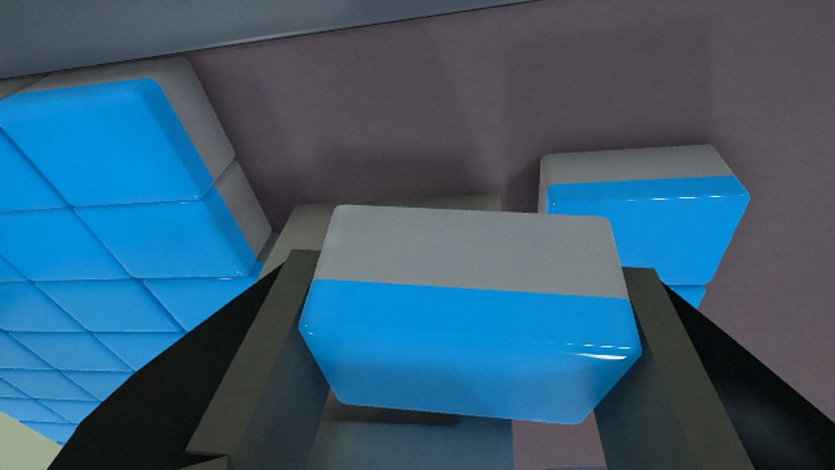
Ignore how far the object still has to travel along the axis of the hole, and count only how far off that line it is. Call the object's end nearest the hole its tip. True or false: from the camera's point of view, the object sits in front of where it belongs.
True

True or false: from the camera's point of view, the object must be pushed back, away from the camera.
True

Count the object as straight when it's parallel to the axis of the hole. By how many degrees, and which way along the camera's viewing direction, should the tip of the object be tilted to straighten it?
10.1° toward the camera

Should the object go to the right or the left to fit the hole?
It should go to the left.

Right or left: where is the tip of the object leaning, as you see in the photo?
left
